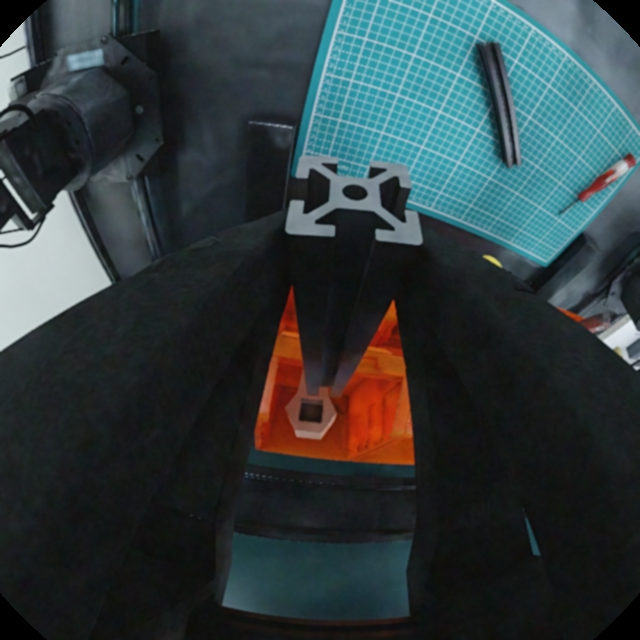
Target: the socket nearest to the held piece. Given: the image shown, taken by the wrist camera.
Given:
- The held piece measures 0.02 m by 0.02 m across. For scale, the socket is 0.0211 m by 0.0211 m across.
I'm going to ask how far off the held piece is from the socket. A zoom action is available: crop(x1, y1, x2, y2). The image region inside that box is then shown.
crop(240, 290, 410, 460)
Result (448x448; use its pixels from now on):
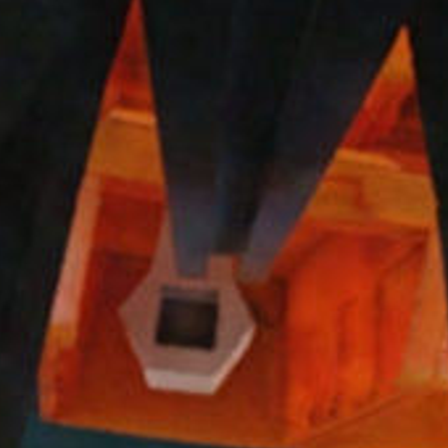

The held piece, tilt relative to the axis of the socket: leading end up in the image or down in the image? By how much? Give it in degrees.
8 deg up

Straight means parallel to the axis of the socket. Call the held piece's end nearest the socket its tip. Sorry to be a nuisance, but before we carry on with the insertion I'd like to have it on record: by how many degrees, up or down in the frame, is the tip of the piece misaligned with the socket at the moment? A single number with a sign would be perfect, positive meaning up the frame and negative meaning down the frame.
+8°

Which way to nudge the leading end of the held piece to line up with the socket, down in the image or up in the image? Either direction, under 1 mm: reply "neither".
Up

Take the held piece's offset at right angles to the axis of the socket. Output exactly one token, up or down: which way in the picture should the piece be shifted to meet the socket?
up

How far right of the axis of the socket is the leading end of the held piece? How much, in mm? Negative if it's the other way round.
8.8

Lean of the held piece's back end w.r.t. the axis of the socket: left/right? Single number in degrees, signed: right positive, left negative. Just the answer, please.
0

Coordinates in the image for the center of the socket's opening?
[186, 316]

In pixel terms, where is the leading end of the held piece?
[223, 238]

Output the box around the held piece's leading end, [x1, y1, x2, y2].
[176, 193, 269, 284]

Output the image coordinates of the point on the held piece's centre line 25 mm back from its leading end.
[227, 212]

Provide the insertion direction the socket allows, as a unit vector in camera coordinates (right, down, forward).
[-0.03, 0.53, 0.85]

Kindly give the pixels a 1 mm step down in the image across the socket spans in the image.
2.9

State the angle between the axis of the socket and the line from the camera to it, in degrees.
14

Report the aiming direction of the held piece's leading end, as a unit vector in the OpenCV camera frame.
[-0.02, 0.41, 0.91]

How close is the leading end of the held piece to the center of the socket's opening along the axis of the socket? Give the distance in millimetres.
Can't tell exactly when looking along the axis: probably 67 to 94 mm. A side view would settle it.

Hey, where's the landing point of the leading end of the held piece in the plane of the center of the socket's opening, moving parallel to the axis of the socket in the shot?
[212, 325]

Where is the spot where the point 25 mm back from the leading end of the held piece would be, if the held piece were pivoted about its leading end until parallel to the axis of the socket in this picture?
[228, 195]
